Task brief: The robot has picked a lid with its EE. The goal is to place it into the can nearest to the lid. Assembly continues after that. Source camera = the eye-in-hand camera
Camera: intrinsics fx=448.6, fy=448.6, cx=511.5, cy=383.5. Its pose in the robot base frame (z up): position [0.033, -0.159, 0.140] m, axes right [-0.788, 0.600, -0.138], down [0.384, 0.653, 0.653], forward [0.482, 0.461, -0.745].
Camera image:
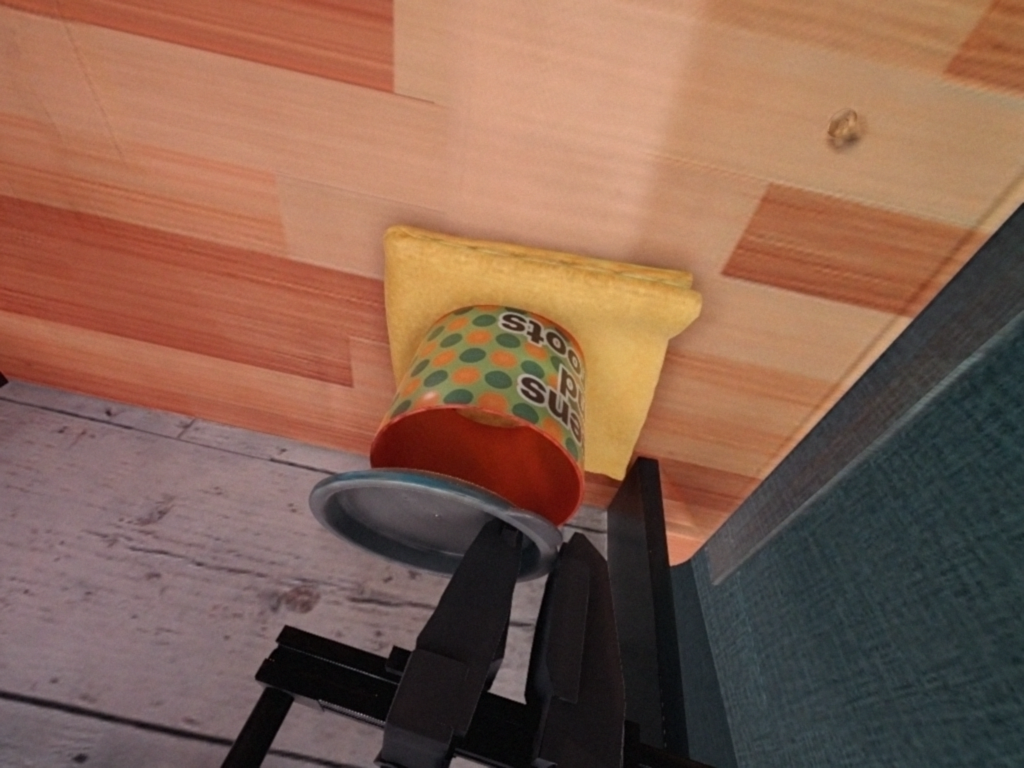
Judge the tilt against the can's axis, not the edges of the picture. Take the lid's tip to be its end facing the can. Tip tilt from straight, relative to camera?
9° toward the camera.
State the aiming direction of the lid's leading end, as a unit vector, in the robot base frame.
[-0.13, -0.10, -0.99]
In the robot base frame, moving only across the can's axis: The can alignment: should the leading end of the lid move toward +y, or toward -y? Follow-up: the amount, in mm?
+y, 5.2 mm
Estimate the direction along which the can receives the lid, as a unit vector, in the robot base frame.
[0.00, 0.00, -1.00]
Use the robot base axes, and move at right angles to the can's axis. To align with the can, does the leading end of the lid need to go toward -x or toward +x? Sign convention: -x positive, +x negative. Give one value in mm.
5.1
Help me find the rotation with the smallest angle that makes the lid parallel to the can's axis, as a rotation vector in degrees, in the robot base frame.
[6, -7, 0]
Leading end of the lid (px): [439, 516]
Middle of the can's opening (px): [474, 483]
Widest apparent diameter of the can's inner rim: 211 px
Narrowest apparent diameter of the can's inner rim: 126 px
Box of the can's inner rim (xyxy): [372, 408, 579, 538]
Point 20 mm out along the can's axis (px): [459, 545]
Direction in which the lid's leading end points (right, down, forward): [0.18, -0.76, 0.63]
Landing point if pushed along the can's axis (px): [450, 478]
